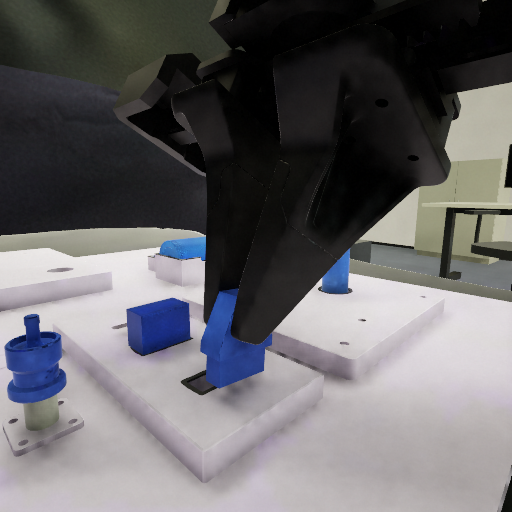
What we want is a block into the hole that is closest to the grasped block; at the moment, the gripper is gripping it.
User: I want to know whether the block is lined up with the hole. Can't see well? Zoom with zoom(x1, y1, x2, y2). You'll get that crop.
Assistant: zoom(140, 310, 320, 490)
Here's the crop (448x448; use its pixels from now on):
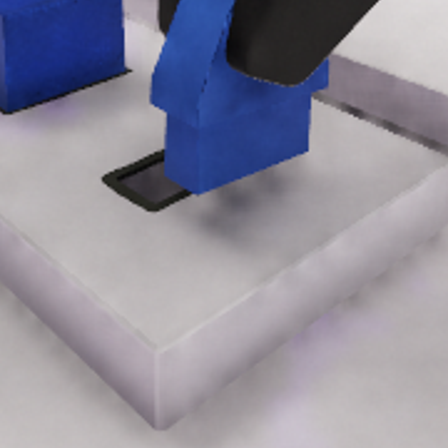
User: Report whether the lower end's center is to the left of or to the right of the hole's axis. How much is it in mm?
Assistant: right, 5 mm
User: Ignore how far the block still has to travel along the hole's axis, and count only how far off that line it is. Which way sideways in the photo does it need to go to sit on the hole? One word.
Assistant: left
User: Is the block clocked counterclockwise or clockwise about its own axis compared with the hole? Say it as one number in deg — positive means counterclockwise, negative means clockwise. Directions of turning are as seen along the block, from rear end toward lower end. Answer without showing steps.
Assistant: -1
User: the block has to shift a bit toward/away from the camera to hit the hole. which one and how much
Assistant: away, 8 mm
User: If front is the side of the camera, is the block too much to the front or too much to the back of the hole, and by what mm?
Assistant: Too much to the front, 8 mm.
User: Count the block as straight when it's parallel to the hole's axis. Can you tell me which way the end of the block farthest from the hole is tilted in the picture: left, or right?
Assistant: Right
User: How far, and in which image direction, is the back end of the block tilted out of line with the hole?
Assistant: 3° to the right
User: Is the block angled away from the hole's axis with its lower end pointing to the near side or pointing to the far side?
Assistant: near side
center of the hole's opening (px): (198, 160)
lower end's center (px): (238, 162)
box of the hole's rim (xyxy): [113, 123, 276, 205]
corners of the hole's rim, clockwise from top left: (113, 178), (234, 123), (276, 144), (154, 205)
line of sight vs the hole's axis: 61 degrees
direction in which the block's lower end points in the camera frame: [-0.05, 0.99, 0.11]
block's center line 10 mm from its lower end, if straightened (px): (238, 87)
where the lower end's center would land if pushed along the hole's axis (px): (239, 190)
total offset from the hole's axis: 9 mm
